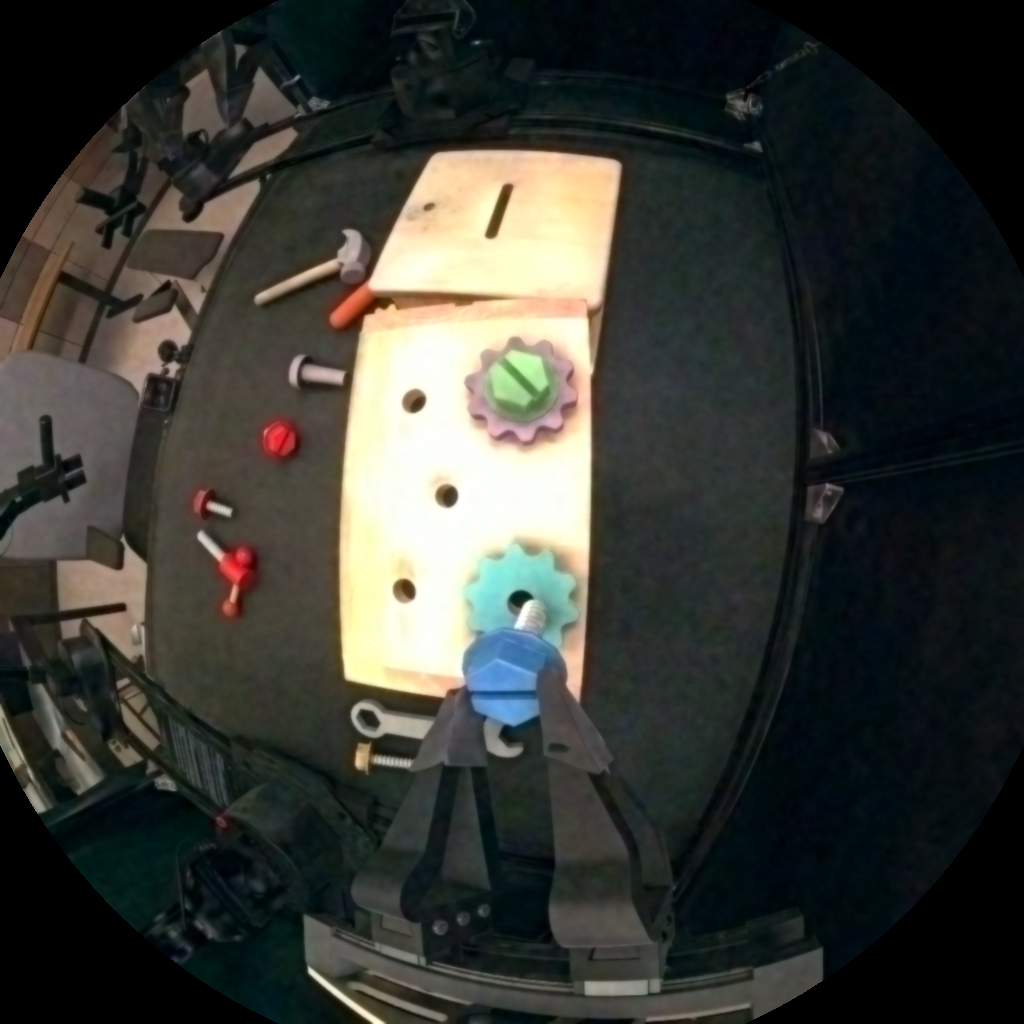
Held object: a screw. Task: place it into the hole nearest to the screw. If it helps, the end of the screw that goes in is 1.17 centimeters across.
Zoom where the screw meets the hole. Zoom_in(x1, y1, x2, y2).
zoom_in(480, 580, 580, 680)
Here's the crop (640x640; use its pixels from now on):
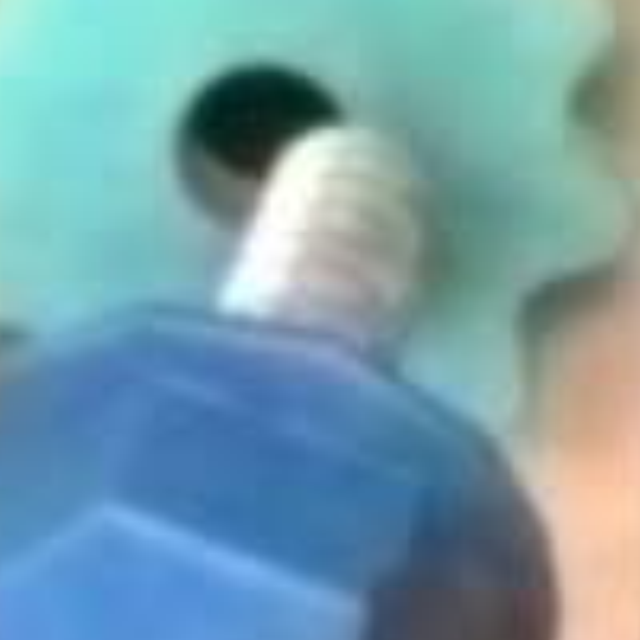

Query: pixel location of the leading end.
(348, 191)

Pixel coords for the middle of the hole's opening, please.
(262, 151)

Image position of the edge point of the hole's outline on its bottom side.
(262, 236)

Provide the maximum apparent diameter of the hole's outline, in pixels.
174

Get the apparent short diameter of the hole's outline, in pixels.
167

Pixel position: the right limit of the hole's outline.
(350, 153)

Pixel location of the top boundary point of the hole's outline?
(263, 65)

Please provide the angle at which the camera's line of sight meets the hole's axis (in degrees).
13

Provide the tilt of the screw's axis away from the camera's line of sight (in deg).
29

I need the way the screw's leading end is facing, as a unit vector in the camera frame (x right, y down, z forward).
[0.21, -0.22, 0.95]

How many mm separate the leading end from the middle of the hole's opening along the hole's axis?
Can't tell exactly when looking along the axis: roughly 0 to 15 mm. A look from the side would help.

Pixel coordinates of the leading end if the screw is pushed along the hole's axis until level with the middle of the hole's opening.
(350, 183)

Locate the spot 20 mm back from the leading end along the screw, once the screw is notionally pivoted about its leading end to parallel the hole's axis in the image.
(326, 260)

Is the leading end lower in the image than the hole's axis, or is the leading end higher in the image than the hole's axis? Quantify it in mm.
2 mm lower

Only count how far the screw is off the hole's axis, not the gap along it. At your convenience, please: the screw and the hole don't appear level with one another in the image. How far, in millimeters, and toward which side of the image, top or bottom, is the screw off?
Toward the bottom, 2 mm

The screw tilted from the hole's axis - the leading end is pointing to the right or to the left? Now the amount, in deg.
5° right

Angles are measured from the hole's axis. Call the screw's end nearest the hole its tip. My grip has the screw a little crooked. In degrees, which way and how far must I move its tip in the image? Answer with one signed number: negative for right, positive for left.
5°

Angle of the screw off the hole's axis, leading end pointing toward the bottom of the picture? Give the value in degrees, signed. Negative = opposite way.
-15

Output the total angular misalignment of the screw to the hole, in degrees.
16
